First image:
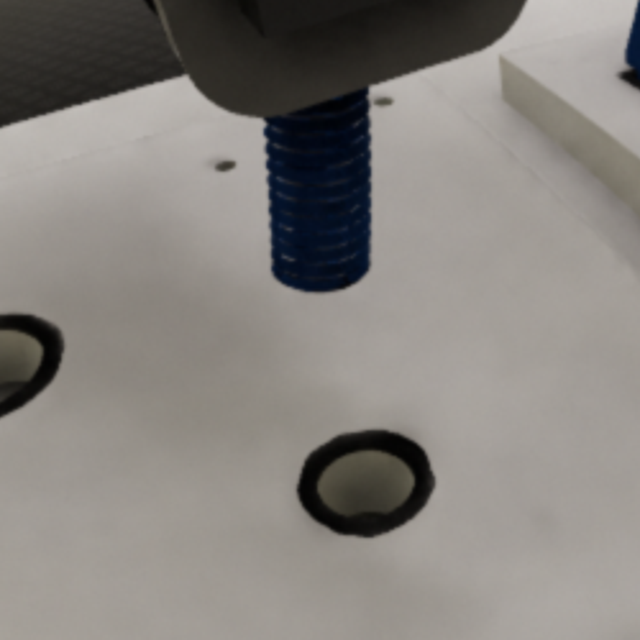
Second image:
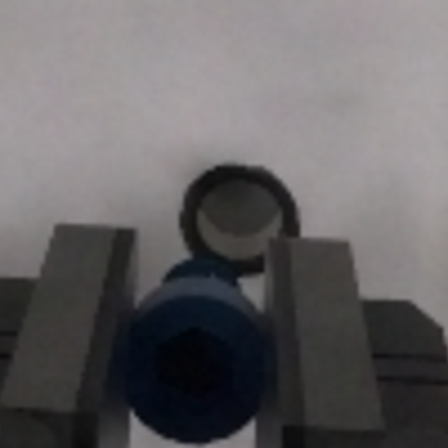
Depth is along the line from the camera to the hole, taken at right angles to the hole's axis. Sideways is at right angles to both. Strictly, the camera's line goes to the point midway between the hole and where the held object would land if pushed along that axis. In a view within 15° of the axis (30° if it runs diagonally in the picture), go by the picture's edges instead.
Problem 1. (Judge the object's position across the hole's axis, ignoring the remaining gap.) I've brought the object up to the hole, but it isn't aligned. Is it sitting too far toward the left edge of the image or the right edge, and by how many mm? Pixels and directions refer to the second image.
The left edge, 3 mm
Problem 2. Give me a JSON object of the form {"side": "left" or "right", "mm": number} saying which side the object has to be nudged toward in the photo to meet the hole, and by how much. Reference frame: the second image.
{"side": "right", "mm": 3}
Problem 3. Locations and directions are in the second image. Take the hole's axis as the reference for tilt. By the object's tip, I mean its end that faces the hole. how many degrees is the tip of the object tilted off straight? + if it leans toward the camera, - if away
-7°
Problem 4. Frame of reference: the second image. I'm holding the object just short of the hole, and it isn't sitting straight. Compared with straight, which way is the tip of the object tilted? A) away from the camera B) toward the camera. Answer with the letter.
A
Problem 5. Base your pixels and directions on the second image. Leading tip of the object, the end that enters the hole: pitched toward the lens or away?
Away
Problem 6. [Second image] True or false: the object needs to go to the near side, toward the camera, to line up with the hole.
True
